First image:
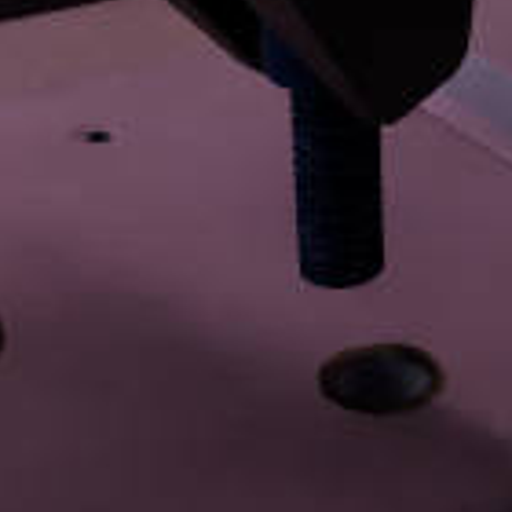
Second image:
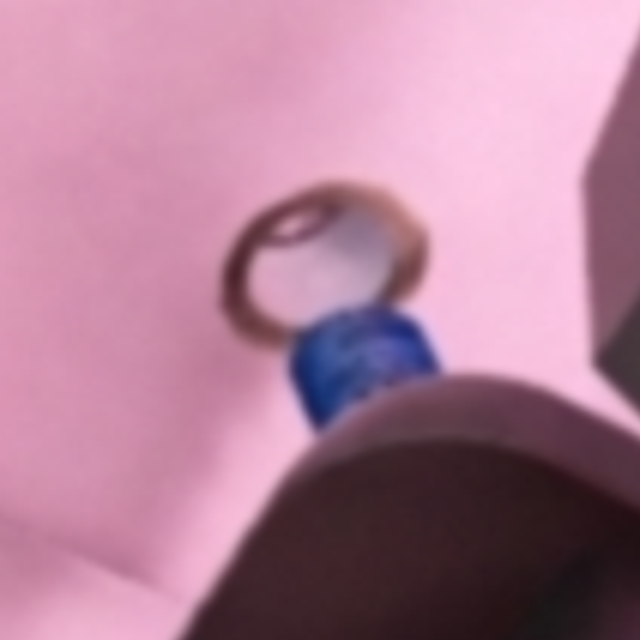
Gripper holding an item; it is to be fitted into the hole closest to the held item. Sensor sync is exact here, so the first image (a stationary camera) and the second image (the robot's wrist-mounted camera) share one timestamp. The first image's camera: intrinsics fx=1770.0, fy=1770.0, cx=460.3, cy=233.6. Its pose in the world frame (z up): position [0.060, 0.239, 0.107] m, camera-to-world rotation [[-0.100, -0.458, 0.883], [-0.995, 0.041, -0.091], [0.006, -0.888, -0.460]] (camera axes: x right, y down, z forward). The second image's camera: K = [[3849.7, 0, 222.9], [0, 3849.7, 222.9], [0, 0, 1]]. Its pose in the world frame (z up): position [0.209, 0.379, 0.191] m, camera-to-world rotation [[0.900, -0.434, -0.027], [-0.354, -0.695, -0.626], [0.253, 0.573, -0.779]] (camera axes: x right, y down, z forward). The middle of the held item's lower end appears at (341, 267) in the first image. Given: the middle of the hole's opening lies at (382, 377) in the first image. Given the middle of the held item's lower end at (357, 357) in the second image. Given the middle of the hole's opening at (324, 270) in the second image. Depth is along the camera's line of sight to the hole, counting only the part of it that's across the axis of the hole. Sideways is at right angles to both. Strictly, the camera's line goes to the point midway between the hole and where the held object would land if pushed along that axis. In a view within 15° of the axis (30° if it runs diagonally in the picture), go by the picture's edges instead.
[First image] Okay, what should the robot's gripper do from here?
Move the item 4 mm right and 1 mm farther from the camera. Then push it straight in.
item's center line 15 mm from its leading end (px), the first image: (336, 121)
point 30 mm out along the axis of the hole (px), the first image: (377, 92)
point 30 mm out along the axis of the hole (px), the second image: (477, 596)
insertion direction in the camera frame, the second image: [-0.25, -0.57, 0.78]
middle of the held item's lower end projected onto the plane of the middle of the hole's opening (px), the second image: (298, 230)
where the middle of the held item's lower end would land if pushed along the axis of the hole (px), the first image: (344, 381)
